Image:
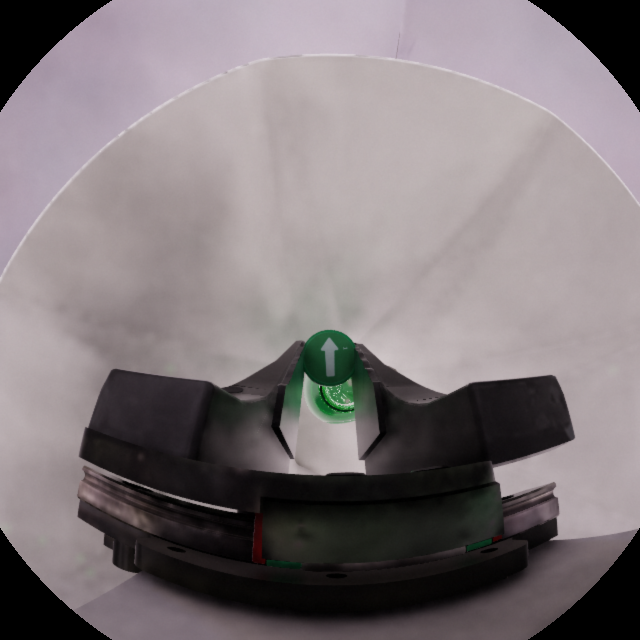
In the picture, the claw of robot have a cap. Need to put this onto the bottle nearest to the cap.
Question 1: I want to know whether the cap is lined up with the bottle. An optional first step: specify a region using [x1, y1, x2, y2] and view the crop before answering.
[240, 280, 400, 440]
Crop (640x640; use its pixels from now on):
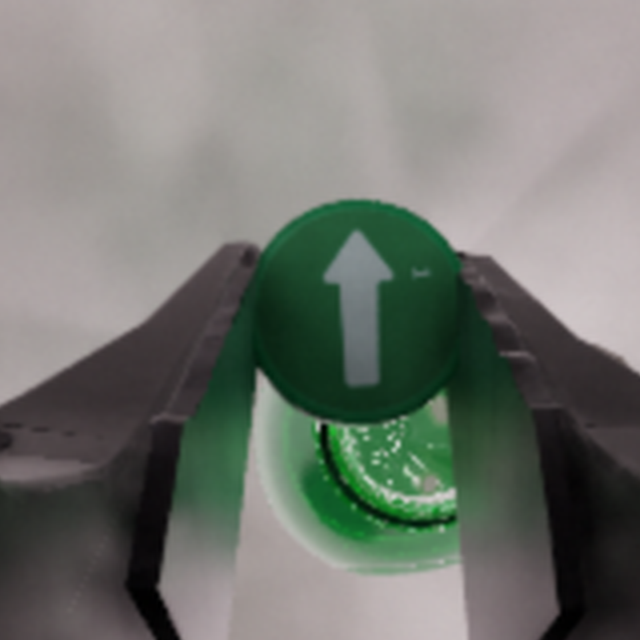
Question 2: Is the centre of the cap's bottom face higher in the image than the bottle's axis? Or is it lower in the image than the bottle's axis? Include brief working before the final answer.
Leading end at (356, 320), bottle at (427, 424)
Gap along the axis ≈ 1.5 mm
Pushed straight on, it lands at (356, 321)
Its miss has a component of 103.4 px toward the top of the picture
Scale that way ≈ 7.15 px/mm
Offset = 103.4 / 7.15 = 14.5 mm
=> higher
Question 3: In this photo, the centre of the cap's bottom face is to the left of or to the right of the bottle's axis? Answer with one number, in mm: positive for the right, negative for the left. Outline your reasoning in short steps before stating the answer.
Leading end at (356, 320), bottle at (427, 424)
Gap along the axis ≈ 1.5 mm
Pushed straight on, it lands at (356, 321)
Its miss has a component of 69.9 px to the left
Scale that way ≈ 7.21 px/mm
Offset = 69.9 / 7.21 = 9.7 mm
=> -9.7
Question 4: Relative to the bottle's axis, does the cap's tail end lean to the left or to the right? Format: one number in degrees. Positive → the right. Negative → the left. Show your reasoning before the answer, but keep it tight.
Leading end at (356, 320)
10 mm back along its center line: (358, 311)
If it were straight, that would be at (357, 310)
The difference has a component of 1.2 px to the right
At about 7.77 px/mm, that's 1.2 / 7.77 = 0.2 mm
Its tail end leans asin(0.2 / 10) = 1° that way, so its leading end points to the left
=> +1
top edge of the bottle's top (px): (426, 335)
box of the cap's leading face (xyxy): [249, 215, 464, 428]
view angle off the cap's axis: 7°
